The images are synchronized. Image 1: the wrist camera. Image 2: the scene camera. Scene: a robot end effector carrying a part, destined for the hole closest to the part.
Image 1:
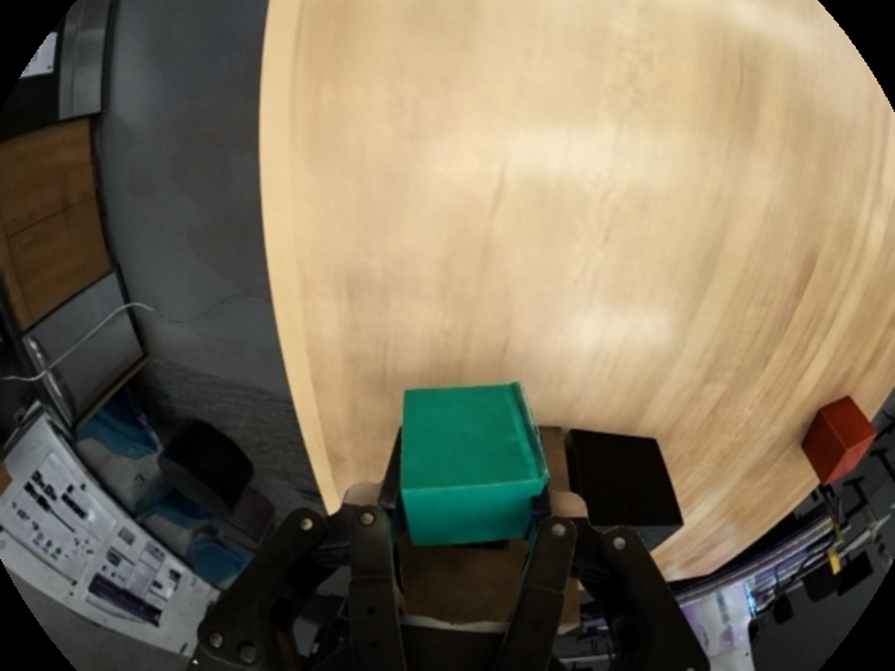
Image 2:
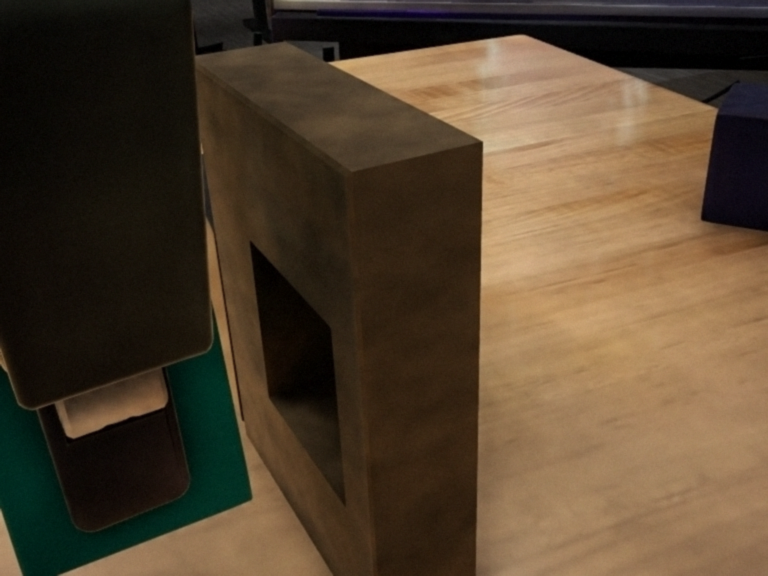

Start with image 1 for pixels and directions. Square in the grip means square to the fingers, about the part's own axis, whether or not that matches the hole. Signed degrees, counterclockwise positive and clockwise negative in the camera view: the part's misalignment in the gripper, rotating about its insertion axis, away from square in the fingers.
9°
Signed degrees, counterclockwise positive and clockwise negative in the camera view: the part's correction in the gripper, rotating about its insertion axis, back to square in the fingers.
-9°
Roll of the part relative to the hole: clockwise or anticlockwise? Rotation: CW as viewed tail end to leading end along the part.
Anticlockwise
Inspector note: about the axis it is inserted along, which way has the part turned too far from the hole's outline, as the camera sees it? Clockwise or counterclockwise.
counterclockwise
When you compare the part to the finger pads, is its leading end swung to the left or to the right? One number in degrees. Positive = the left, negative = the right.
1
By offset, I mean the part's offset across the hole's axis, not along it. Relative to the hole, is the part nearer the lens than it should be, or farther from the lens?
Nearer
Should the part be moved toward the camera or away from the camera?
away from the camera
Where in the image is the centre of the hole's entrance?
(464, 503)
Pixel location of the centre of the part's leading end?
(465, 496)
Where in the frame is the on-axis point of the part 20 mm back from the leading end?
(466, 470)
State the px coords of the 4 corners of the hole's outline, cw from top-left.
(424, 460), (512, 468), (511, 550), (406, 539)
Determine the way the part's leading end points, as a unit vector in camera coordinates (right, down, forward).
[0.00, 0.84, 0.54]
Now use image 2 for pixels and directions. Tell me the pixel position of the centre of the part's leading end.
(201, 365)
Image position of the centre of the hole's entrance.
(295, 368)
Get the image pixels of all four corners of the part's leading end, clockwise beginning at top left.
(155, 245), (211, 293), (254, 501), (194, 418)
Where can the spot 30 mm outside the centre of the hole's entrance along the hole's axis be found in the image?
(166, 409)
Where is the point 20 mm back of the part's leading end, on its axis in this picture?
(108, 394)
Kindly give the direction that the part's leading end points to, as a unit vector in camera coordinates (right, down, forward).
[0.88, -0.26, 0.40]
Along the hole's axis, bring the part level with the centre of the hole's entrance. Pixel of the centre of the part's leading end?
(291, 337)
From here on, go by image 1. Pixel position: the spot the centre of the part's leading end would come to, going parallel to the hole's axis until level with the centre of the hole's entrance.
(463, 517)
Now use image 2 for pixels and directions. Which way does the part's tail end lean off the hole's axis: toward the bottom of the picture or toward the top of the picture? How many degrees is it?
0°
